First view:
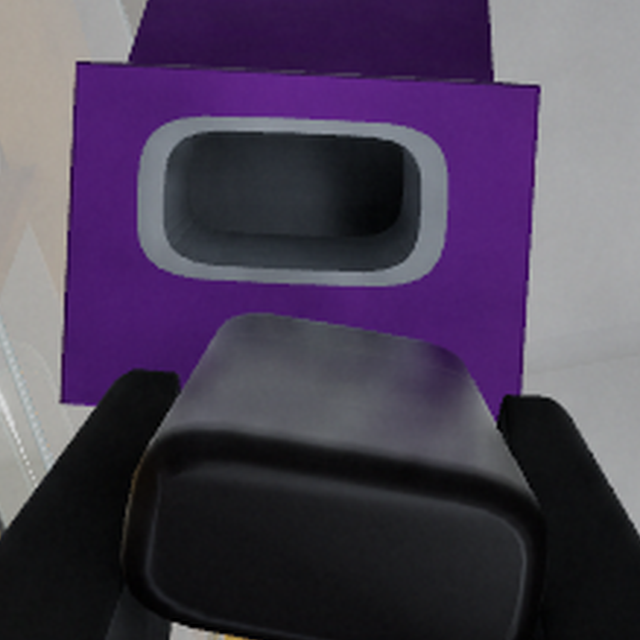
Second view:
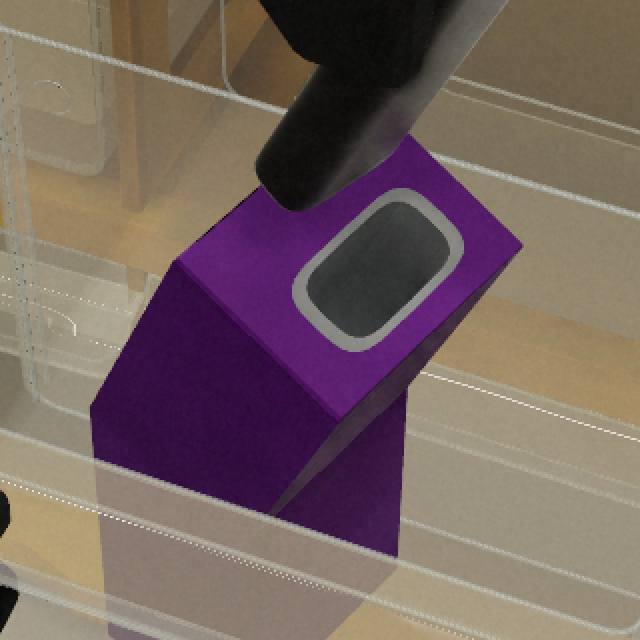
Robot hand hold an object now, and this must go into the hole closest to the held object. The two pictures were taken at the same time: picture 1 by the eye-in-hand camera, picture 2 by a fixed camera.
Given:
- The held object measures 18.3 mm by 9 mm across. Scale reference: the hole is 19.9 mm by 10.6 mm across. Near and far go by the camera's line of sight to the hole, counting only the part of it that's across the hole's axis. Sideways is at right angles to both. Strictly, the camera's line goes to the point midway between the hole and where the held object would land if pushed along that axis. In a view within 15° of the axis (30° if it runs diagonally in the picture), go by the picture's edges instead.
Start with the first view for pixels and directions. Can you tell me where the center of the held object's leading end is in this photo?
(336, 386)

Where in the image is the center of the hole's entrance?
(291, 201)

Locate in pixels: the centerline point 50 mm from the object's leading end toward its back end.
(334, 520)

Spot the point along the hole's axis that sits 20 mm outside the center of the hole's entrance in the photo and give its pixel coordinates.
(287, 220)

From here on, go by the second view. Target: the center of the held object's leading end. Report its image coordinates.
(322, 158)

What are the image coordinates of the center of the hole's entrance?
(379, 268)

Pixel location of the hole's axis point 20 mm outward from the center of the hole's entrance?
(436, 189)

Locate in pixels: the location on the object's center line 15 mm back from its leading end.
(368, 94)

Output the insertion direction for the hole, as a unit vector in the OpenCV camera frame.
[-0.32, 0.37, 0.87]

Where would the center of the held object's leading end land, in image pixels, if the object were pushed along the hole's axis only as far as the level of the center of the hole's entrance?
(285, 217)

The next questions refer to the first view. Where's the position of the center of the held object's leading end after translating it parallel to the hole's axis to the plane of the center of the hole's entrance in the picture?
(335, 358)

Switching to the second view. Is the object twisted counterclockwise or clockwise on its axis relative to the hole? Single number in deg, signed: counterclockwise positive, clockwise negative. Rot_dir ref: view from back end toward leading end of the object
-7

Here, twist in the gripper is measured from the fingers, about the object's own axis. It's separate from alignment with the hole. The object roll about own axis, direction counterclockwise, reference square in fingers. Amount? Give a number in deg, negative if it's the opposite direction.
-7

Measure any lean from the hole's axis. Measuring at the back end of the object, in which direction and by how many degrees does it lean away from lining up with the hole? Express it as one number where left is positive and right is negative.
-2°

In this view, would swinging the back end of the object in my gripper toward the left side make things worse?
No
